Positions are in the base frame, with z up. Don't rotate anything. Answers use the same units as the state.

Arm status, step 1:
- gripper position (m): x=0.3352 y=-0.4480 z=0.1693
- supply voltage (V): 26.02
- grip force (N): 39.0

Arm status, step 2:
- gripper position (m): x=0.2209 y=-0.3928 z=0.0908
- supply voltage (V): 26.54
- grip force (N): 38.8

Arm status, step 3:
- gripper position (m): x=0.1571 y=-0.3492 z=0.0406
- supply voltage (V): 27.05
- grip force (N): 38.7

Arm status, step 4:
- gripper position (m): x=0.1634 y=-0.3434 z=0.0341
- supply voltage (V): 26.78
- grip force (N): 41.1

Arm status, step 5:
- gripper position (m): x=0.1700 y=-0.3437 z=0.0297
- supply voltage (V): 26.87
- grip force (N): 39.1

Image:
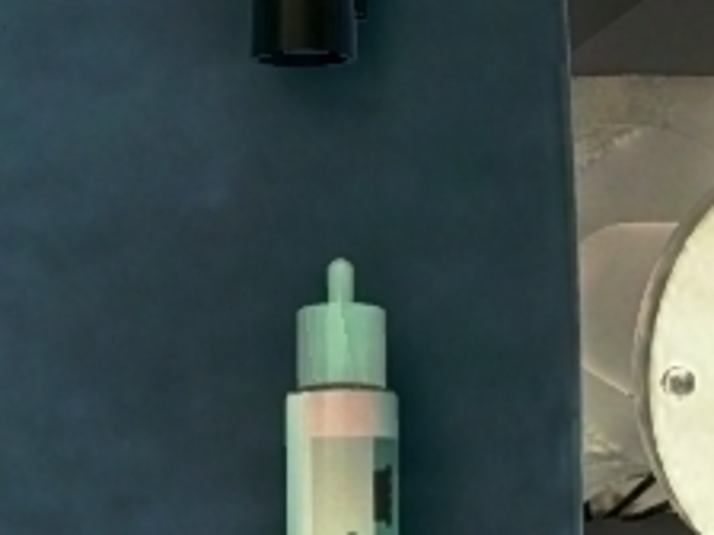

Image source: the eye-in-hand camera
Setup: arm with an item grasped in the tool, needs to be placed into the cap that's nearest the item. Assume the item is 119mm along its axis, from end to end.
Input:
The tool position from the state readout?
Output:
x=0.1700 y=-0.3437 z=0.0297
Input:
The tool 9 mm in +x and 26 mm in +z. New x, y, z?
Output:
x=0.1790 y=-0.3437 z=0.0557
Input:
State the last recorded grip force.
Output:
39.1 N
